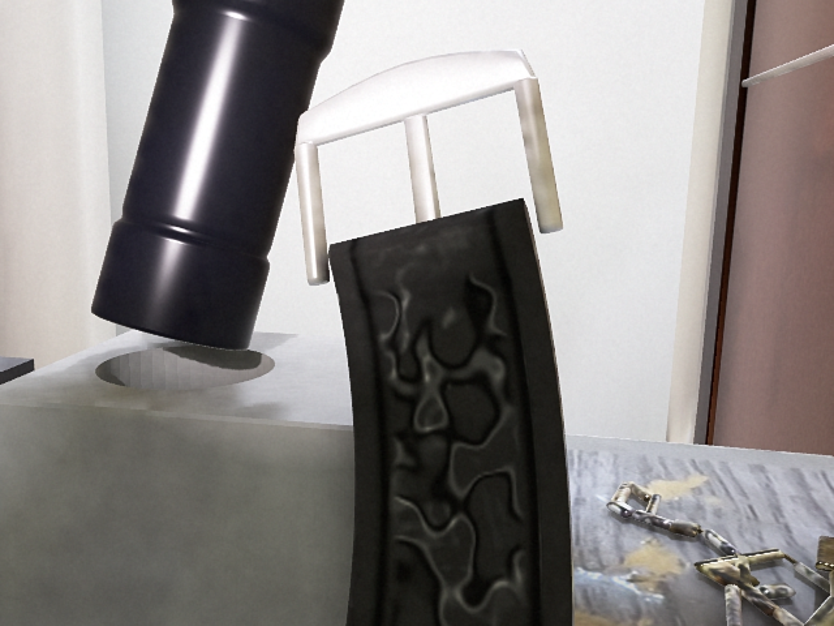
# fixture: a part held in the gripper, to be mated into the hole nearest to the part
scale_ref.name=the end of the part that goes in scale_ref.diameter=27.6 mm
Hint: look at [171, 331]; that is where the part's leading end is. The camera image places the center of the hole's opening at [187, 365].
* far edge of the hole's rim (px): [186, 345]
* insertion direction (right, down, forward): [-0.03, 0.98, 0.19]
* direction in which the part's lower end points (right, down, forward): [-0.26, 0.97, 0.00]
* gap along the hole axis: 4.7 mm
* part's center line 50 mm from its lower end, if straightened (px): [161, 36]
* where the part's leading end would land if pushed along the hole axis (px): [171, 357]
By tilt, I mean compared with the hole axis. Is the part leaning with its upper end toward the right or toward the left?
Its upper end is leaning toward the right.
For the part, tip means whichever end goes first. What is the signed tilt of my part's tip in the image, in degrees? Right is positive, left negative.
-16°
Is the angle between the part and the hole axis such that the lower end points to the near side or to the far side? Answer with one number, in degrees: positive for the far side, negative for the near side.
-7
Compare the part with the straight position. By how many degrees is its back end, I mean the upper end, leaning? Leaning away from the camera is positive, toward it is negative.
+7°
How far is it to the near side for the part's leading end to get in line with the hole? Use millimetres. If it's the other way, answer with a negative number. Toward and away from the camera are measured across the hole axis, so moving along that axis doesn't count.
6.3
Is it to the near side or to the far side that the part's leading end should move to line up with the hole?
near side
